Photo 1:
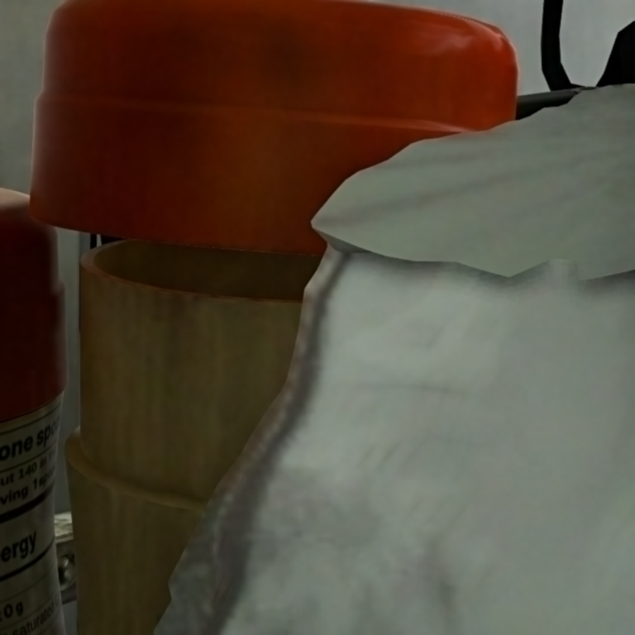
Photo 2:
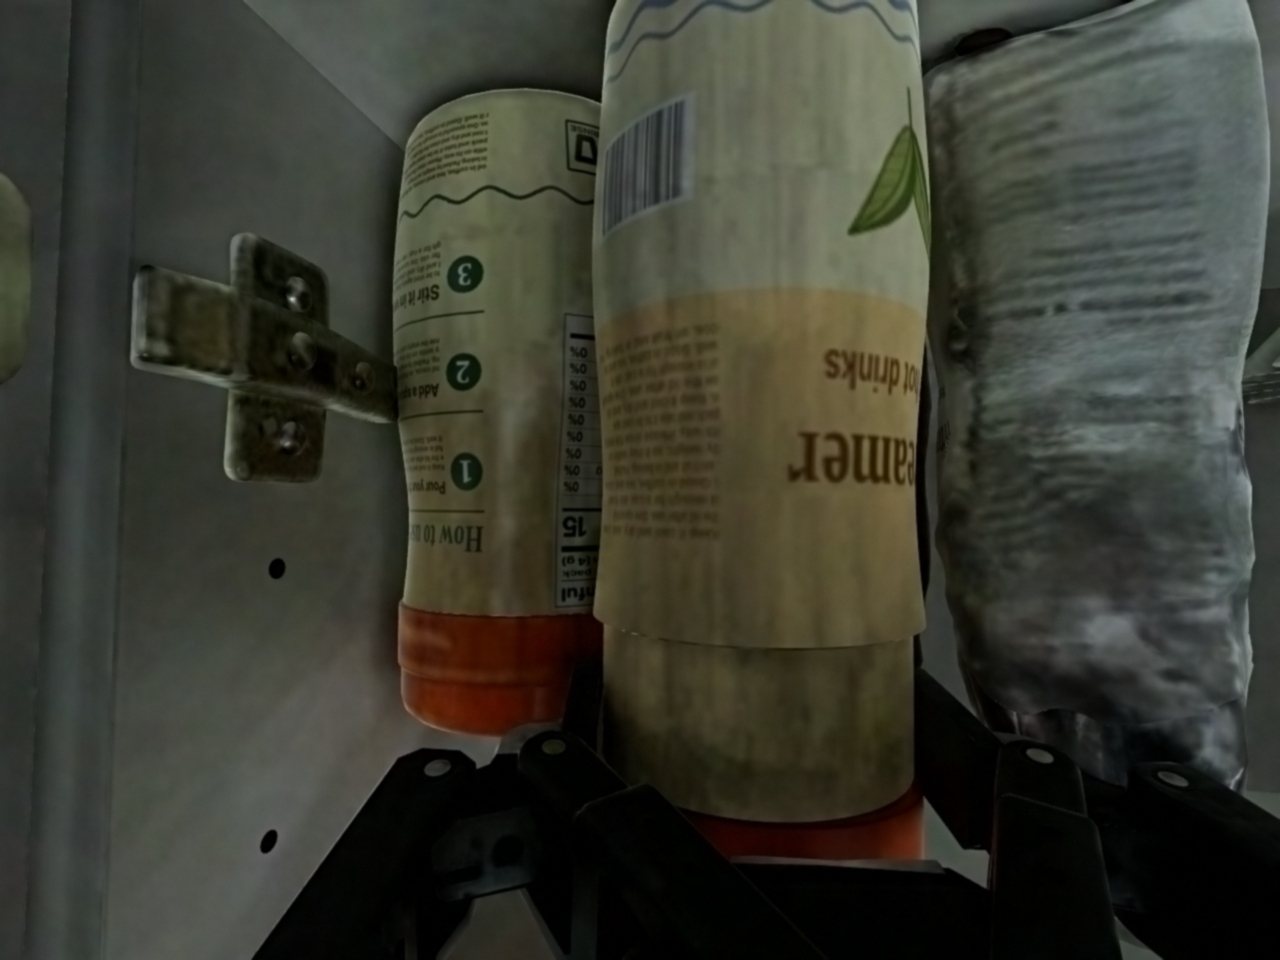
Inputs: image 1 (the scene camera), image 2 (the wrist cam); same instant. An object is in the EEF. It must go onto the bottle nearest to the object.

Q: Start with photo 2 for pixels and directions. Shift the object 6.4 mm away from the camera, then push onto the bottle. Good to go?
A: Not yet. That move goes the wrong way. Tilt the object's back end 4.7° away from the camera, pivoting on its leading end. Shift the object 6.4 mm toward the camera. Then push it straight on.
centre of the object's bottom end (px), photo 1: (271, 232)
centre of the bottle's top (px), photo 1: (298, 261)
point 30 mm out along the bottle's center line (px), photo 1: (305, 71)
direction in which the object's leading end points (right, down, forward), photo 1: [-0.07, 0.99, 0.13]
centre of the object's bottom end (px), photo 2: (753, 758)
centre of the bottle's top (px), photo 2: (753, 746)
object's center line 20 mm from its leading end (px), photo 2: (751, 847)
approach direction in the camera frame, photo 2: [0.01, -1.00, 0.04]
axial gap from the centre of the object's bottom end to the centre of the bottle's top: 5.2 mm
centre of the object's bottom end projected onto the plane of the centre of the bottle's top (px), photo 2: (753, 736)
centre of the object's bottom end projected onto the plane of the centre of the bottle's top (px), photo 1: (270, 265)

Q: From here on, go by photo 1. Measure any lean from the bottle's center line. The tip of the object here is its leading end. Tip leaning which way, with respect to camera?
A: Toward the camera.

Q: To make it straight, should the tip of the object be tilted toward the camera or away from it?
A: The tip should be tilted 4.4° away from the camera.
